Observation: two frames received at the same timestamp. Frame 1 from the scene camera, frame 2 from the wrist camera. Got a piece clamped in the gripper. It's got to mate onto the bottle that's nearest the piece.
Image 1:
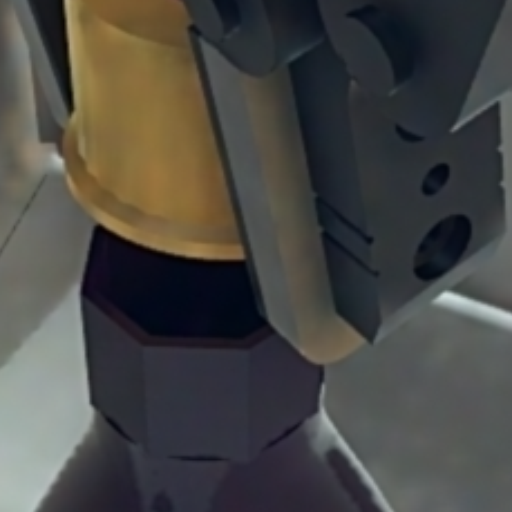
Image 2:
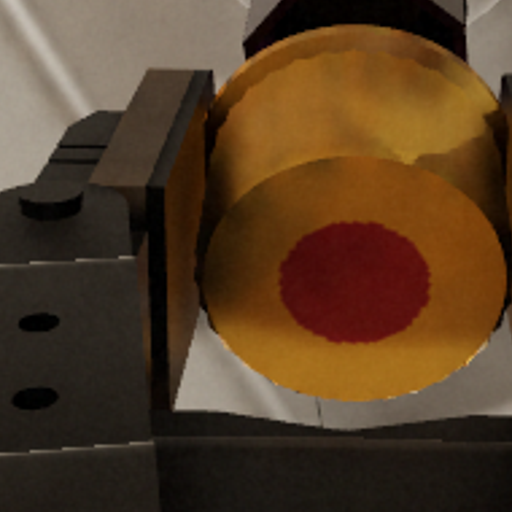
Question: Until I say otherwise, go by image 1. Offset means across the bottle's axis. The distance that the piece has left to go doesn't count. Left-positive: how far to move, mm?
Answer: 3 mm
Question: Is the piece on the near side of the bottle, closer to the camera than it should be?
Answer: No
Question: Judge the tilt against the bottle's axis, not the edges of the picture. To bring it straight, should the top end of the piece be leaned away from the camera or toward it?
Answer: Lean it 2 degrees toward the camera.
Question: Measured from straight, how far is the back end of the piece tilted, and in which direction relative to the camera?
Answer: 2°, away from the camera
